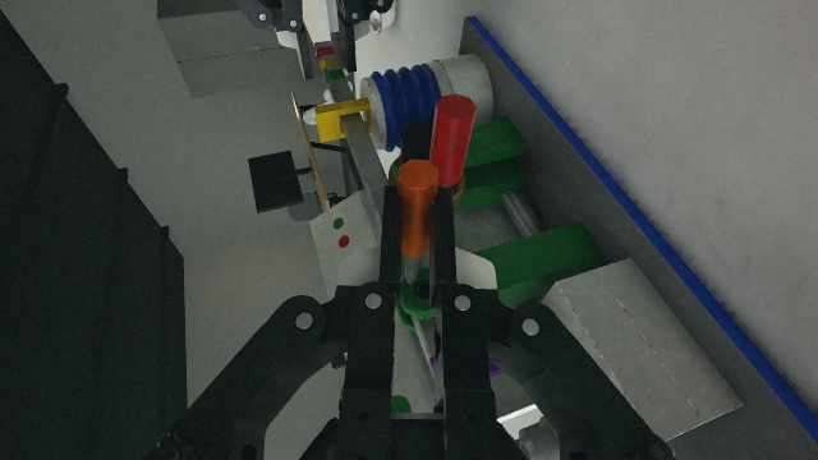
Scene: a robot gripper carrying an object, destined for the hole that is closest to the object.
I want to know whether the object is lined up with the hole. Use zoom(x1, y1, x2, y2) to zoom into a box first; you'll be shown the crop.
zoom(340, 220, 470, 350)
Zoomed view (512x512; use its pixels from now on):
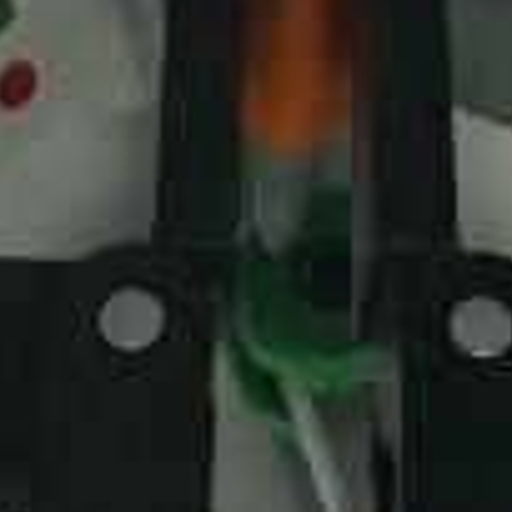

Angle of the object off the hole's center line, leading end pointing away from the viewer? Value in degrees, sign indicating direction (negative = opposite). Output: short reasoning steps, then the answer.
If it were straight, the object would be seen about 28° from end-on
It's seen about 28° from end-on
Its rear end leans 28 - 28 = 0°
Answer: 0

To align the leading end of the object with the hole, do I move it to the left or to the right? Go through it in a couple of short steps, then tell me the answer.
Leading end at (276, 241), hole at (332, 273)
Gap along the axis ≈ 2.1 mm
Pushed straight in, it lands at (275, 249)
Its miss has a component of 60.2 px to the left
Scale that way ≈ 8.19 px/mm
Offset = 60.2 / 8.19 = 7.4 mm
Answer: Right

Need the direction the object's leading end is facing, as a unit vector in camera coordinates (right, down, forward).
[-0.03, 0.57, 0.82]

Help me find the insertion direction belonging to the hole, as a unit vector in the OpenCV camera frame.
[-0.05, 0.57, 0.82]

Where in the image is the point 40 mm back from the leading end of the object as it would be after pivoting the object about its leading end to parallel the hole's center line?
(299, 57)
